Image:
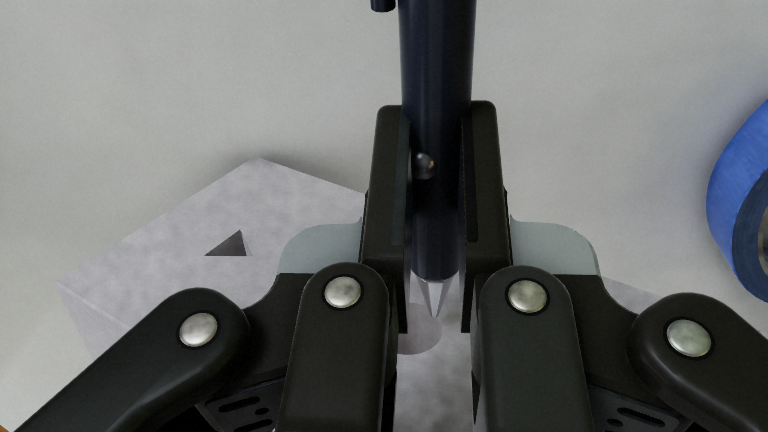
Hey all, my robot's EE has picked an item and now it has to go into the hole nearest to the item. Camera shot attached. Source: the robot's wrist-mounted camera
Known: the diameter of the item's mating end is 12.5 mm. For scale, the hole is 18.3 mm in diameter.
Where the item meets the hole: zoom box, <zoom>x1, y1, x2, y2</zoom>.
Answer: <zoom>330, 160, 580, 410</zoom>
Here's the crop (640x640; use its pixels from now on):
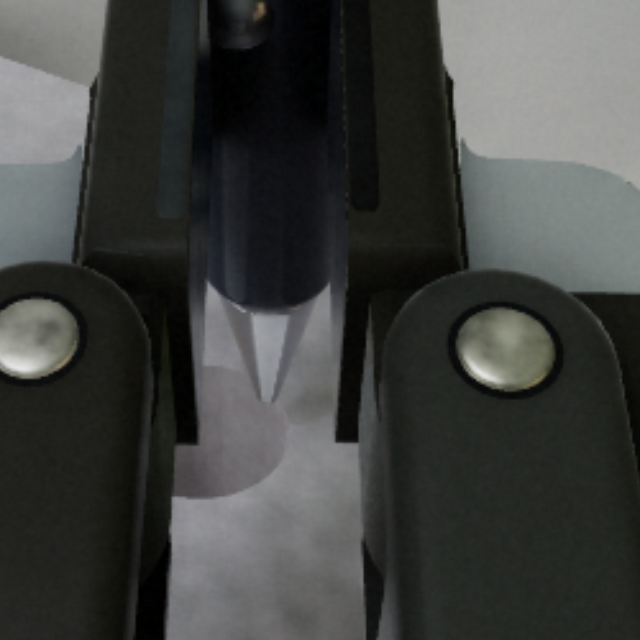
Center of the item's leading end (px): (267, 397)
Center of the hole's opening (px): (199, 428)
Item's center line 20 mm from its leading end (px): (268, 263)
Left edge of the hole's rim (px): (109, 428)
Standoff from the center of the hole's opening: 4 mm
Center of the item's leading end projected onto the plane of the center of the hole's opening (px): (267, 426)

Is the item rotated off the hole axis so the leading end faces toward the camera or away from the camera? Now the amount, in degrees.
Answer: 7° away

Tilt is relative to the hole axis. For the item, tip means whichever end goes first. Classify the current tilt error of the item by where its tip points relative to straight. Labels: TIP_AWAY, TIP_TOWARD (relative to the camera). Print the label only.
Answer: TIP_AWAY

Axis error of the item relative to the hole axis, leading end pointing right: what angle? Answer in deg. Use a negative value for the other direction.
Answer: 0

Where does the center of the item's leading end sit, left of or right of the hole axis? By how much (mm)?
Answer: 7 mm right

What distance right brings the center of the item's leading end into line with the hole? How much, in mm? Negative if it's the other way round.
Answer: -7
